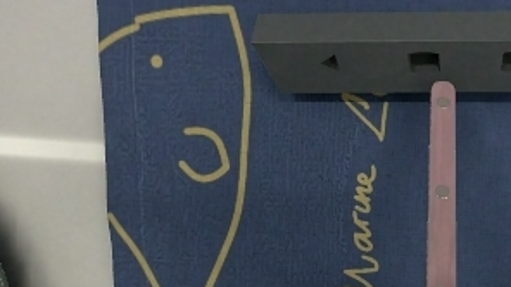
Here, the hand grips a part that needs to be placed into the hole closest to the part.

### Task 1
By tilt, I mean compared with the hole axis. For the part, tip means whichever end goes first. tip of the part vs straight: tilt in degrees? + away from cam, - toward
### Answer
-2°
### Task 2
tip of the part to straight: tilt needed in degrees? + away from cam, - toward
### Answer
+2°
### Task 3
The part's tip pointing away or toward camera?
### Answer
toward
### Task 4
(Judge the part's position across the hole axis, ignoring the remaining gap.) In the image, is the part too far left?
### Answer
No
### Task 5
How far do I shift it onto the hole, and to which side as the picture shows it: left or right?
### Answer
9.7 mm to the left
